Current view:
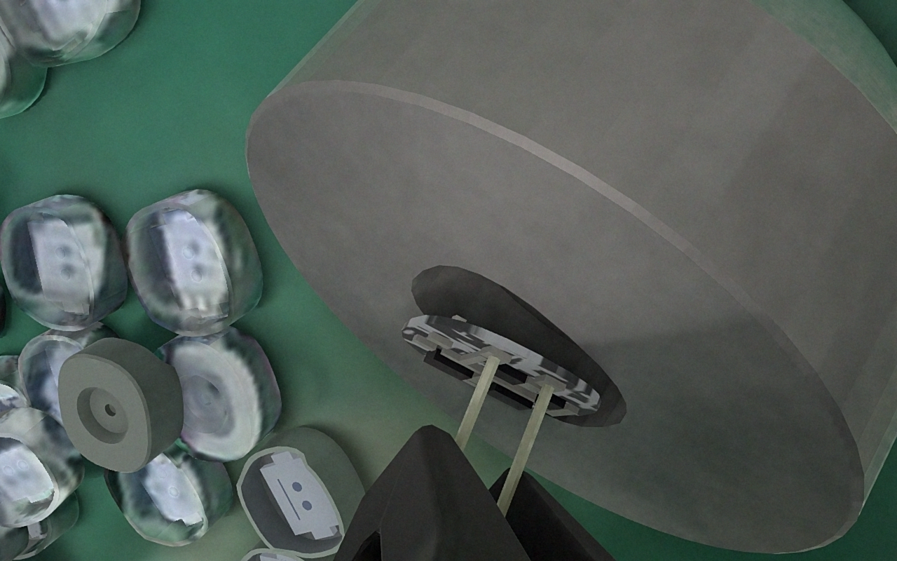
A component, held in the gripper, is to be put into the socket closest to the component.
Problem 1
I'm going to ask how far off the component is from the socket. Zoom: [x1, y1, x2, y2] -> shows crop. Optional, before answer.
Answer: [360, 80, 760, 480]
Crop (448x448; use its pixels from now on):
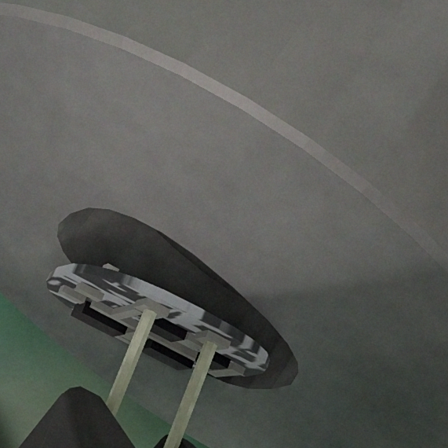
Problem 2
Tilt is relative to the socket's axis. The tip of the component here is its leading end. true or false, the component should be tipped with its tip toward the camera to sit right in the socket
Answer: false
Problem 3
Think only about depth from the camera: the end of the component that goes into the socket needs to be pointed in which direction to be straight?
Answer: Away from the camera
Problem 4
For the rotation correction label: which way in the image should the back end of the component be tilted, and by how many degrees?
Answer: Left, 12°
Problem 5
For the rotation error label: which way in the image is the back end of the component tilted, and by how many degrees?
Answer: Right, 12°
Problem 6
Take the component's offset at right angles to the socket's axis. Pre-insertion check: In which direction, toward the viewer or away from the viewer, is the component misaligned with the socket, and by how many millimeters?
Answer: Toward the viewer, 1.7 mm
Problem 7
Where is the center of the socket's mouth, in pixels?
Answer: (172, 303)
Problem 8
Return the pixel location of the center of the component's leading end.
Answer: (162, 307)
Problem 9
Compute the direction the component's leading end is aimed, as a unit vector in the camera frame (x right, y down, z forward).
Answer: [0.38, -0.87, 0.31]
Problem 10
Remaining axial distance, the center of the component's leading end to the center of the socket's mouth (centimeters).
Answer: 0.18 cm
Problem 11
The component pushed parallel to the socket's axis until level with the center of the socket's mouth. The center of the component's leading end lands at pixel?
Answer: (170, 295)
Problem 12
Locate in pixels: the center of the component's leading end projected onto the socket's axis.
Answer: (164, 315)
